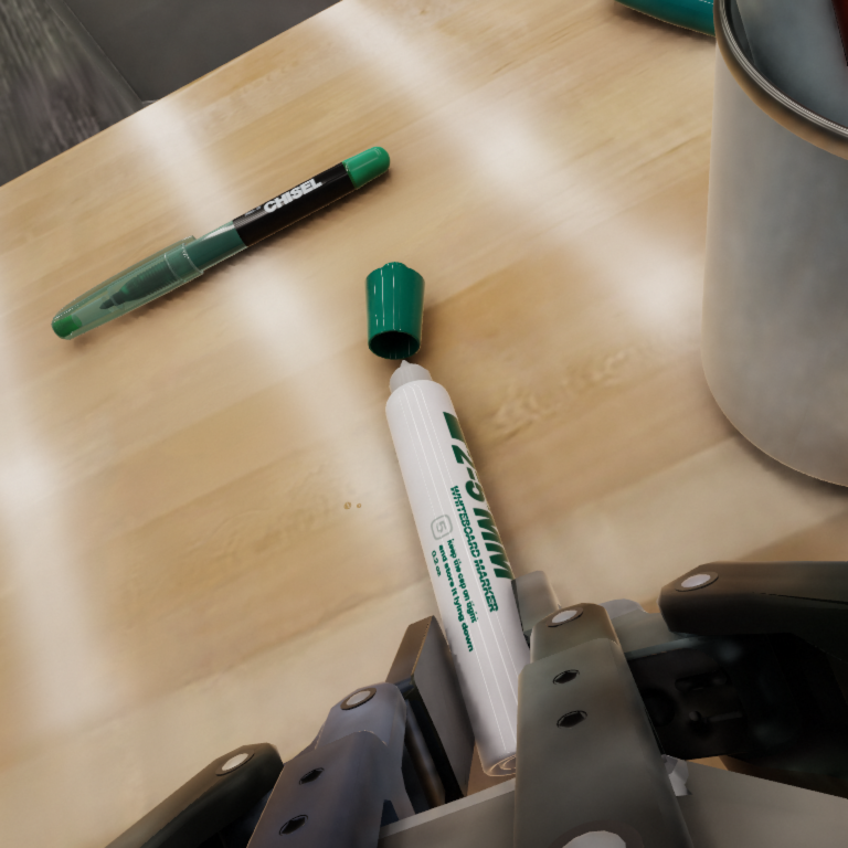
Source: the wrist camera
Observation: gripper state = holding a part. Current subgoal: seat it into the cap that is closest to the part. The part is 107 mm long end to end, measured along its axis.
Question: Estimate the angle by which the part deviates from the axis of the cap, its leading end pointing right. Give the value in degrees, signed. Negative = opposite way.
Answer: -12.8

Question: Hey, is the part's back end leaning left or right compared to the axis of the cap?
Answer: Right

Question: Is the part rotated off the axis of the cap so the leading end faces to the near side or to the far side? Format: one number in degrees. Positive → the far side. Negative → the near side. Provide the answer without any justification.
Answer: +12.1

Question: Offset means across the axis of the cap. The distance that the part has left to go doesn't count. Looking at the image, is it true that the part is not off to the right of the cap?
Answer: No

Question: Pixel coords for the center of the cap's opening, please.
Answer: (394, 345)

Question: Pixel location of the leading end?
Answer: (403, 361)

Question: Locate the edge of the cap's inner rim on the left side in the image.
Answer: (370, 345)

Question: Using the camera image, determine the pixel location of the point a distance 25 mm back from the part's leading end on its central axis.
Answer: (424, 428)

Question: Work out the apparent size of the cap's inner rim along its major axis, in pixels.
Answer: 48

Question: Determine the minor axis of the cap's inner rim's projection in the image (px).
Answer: 27

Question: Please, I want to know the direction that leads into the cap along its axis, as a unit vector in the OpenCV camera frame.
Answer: [-0.01, -0.88, 0.47]

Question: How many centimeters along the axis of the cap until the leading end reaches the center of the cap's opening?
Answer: 0.51 cm

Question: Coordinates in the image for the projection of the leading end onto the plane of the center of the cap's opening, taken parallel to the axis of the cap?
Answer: (403, 346)

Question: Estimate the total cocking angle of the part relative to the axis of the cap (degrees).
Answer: 17.5
